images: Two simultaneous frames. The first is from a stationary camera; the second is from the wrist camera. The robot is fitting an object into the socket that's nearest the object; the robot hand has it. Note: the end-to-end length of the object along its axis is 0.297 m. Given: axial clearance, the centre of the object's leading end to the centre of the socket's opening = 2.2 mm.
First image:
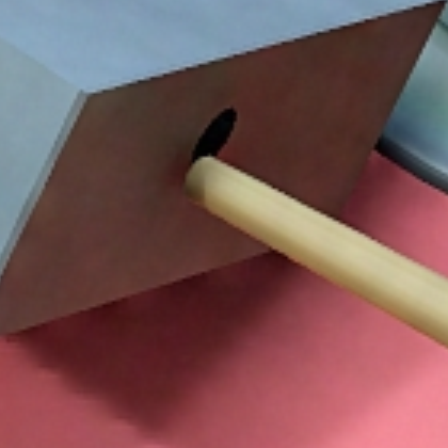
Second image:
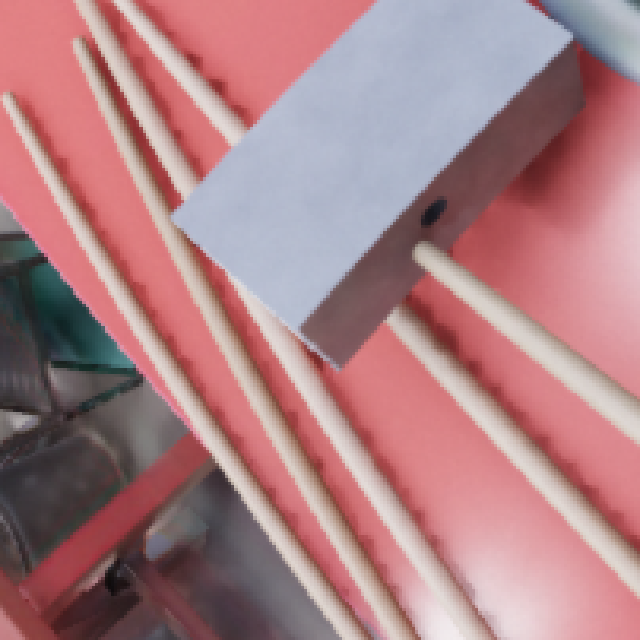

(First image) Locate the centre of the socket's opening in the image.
[213, 138]
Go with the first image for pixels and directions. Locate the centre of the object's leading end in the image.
[193, 174]
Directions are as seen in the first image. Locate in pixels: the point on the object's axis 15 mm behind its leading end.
[335, 252]
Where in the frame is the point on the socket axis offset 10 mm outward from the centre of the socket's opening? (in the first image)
[303, 198]
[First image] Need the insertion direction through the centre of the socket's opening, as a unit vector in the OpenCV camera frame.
[-0.79, -0.52, 0.33]
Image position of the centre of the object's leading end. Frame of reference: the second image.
[419, 248]
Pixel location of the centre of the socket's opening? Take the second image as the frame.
[433, 212]
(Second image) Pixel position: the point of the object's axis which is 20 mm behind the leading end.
[497, 310]
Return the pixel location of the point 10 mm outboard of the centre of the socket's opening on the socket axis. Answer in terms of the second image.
[473, 243]
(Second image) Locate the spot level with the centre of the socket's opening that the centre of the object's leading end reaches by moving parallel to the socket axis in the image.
[410, 241]
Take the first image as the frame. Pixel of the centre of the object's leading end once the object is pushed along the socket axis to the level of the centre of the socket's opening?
[173, 161]
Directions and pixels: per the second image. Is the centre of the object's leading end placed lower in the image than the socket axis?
yes
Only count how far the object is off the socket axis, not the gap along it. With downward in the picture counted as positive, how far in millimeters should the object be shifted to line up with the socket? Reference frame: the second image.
-7 mm
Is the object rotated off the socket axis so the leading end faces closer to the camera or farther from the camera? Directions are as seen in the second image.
farther
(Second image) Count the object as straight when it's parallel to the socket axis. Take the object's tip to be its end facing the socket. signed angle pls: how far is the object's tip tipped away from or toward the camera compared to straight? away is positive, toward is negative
+5°
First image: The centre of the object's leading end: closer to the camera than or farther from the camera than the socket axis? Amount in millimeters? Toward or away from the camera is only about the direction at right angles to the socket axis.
6 mm closer
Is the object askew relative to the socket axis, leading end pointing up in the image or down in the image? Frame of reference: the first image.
down
